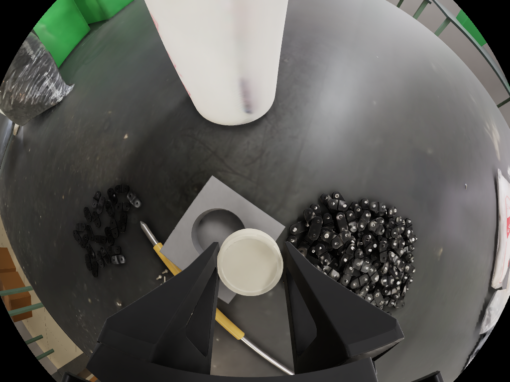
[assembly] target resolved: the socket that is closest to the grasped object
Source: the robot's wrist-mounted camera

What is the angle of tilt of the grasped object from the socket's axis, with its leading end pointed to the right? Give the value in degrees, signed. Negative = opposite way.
0

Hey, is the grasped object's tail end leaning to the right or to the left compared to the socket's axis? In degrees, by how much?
0°

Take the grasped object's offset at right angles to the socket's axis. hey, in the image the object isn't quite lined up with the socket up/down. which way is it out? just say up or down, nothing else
down
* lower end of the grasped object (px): (250, 257)
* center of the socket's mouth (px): (218, 236)
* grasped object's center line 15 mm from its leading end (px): (249, 262)
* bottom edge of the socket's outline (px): (218, 263)
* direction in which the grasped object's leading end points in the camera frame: [-0.01, 0.15, 0.99]
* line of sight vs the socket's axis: 11°

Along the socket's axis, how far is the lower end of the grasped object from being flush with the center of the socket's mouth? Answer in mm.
Unclear from nearly end-on: probably 12 to 28 mm. A look from the side would settle it.
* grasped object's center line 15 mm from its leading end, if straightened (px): (249, 262)
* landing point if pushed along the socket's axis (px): (250, 252)
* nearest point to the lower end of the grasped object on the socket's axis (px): (213, 237)
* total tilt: 1°
